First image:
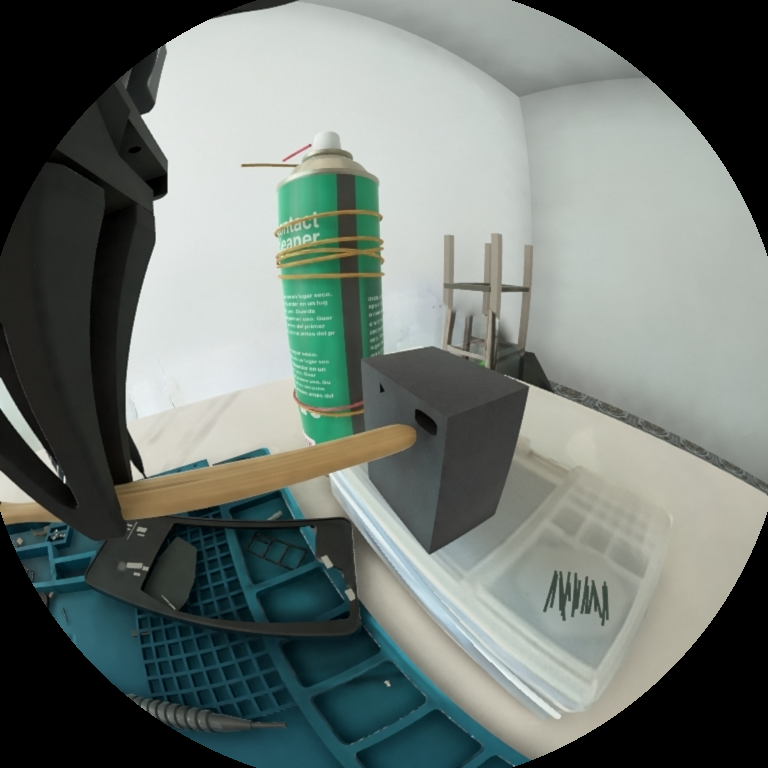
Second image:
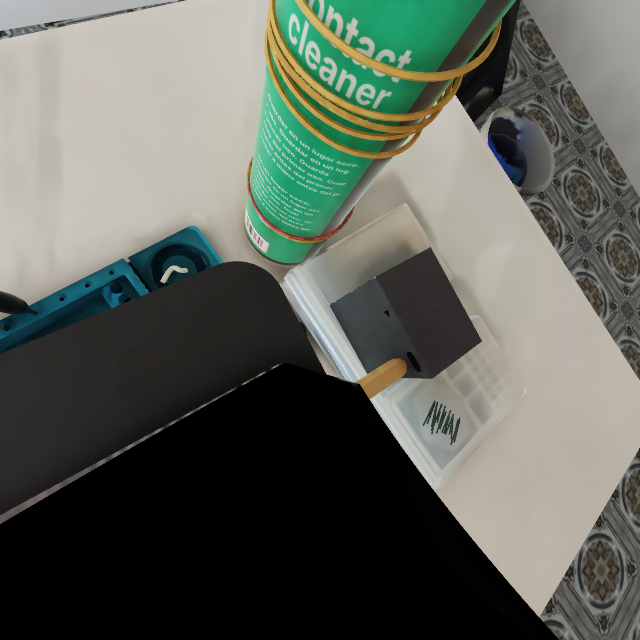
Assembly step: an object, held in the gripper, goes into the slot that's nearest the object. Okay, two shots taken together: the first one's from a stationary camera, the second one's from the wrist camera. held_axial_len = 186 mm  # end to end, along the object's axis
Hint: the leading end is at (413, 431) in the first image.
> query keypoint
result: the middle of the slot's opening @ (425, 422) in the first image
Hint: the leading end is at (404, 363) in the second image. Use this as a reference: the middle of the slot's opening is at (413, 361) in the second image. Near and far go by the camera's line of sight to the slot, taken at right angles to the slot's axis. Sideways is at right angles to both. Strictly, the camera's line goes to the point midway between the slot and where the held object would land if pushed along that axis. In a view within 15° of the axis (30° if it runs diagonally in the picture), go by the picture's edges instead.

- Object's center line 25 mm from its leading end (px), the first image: (333, 455)
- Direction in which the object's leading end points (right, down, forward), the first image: [0.89, -0.19, 0.41]
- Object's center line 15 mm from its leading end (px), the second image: (381, 377)
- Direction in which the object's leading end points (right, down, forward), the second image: [0.83, -0.43, 0.35]
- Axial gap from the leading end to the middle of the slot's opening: 3.1 mm
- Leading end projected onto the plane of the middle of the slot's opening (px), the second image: (409, 359)
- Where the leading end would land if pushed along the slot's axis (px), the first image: (422, 428)

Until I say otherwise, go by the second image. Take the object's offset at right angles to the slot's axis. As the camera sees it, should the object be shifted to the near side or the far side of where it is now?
the near side

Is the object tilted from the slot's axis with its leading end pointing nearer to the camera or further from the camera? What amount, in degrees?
0.9° further

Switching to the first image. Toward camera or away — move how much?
3.0 mm toward the camera.

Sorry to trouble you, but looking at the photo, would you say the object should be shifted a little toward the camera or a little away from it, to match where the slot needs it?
toward

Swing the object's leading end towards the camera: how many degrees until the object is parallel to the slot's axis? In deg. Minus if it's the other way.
-0.9
